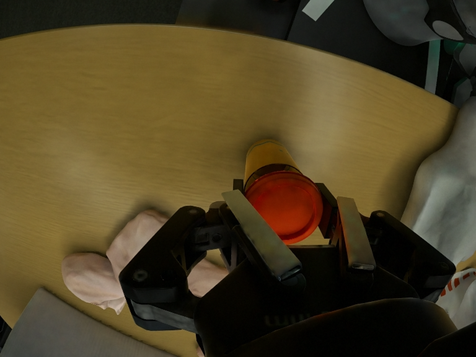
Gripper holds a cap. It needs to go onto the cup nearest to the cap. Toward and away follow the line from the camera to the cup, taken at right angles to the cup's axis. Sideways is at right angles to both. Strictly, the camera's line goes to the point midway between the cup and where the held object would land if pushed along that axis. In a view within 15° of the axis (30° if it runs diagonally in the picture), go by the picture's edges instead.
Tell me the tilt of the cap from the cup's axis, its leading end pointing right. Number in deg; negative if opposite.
0
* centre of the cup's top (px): [276, 192]
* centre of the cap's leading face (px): [282, 208]
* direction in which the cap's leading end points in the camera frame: [-0.03, -0.42, 0.91]
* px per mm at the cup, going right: 1.4
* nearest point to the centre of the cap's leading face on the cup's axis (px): [282, 208]
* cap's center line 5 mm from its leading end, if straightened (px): [283, 213]
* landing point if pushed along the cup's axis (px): [276, 192]
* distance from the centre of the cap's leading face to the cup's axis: 0.3 mm
